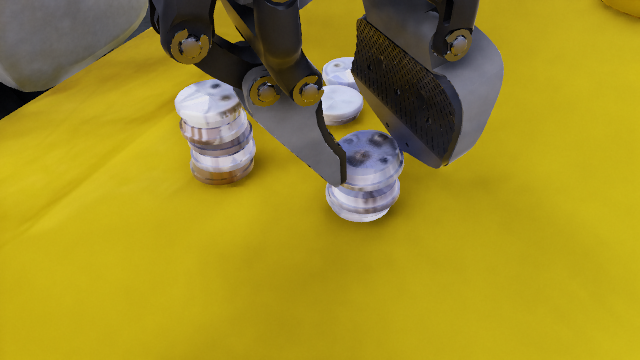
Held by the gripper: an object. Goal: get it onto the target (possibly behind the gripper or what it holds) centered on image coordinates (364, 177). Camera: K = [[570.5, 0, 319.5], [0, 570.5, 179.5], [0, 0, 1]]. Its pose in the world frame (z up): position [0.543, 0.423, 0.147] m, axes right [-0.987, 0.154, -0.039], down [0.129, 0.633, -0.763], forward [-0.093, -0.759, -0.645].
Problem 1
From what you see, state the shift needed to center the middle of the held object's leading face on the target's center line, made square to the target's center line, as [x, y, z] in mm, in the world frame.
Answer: [0.2, -2.8, 0.0]
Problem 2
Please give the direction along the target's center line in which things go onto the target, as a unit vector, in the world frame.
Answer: [0.00, 0.00, -1.00]
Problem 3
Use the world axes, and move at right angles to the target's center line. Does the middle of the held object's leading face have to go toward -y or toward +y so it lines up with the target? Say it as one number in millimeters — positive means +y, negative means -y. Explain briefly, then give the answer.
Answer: Move to the right ≈ -0.8 mm, along [-0.97, 0.22, 0.00]
Move away from the viewer ≈ 2.7 mm, along [-0.22, -0.97, 0.00]
y: -0.8 × 0.22 + 2.7 × -0.97 = -2.8 mm
So: -2.8
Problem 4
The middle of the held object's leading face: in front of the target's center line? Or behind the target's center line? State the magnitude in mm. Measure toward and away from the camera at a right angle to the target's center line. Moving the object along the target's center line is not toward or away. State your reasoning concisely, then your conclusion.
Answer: Lower end at (366,165), target at (364,177)
Gap along the axis ≈ 7.7 mm
Pushed straight on, it lands at (366,182)
Its miss has a component of 4.8 px toward the viewer
Scale that way ≈ 1.8 px/mm
Offset = 4.8 / 1.8 = 2.7 mm
So: in front, 2.7 mm
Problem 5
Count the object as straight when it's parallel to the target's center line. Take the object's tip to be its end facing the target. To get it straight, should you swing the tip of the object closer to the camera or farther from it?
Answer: closer
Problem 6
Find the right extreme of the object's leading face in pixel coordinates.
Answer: (404,162)
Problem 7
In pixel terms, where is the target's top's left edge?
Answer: (332,176)
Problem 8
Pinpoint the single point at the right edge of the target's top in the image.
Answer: (396,177)
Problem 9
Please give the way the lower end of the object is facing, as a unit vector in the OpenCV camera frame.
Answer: [0.17, 0.69, 0.70]
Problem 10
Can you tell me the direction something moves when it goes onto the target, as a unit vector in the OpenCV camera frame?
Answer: [0.04, 0.76, 0.64]
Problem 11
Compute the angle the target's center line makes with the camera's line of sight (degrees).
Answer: 50°
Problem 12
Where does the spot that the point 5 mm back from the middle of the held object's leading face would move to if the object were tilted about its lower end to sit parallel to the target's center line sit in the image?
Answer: (367,154)
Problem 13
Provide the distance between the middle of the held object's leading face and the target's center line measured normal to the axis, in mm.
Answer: 2.8 mm
